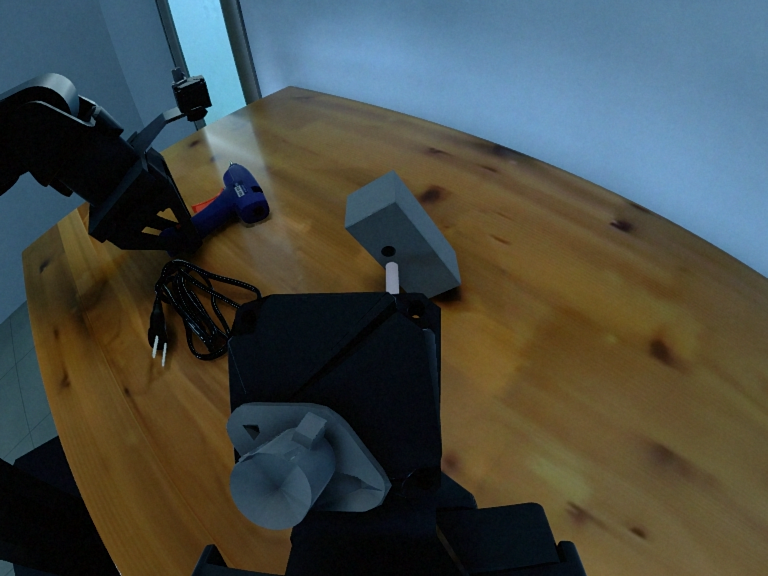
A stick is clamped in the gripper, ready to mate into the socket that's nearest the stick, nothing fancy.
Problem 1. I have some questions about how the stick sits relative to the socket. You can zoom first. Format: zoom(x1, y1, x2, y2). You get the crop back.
zoom(350, 210, 450, 310)
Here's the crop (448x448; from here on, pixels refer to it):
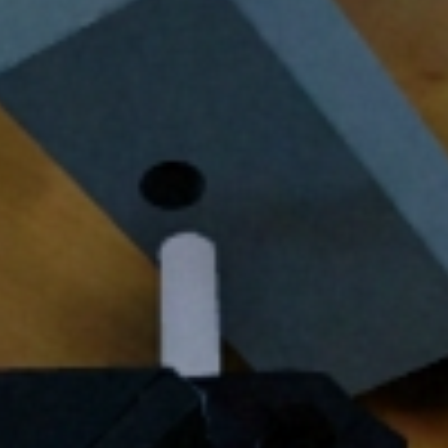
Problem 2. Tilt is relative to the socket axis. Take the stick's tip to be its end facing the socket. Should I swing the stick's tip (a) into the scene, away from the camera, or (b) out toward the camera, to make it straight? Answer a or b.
a
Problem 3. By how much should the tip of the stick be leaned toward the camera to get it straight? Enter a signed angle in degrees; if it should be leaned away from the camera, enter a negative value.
-7°
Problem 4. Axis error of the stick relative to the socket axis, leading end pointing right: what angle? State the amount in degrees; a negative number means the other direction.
0
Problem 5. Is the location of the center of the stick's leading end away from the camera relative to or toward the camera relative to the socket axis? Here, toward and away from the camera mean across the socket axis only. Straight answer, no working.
Away
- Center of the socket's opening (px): (172, 185)
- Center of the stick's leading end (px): (187, 249)
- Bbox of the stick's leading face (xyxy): [160, 232, 214, 265]
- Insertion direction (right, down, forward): [-0.01, -0.75, 0.66]
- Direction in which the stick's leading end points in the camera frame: [-0.01, -0.82, 0.57]
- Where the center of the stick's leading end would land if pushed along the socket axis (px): (186, 218)
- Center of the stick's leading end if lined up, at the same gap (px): (173, 216)
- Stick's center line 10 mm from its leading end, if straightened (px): (189, 304)
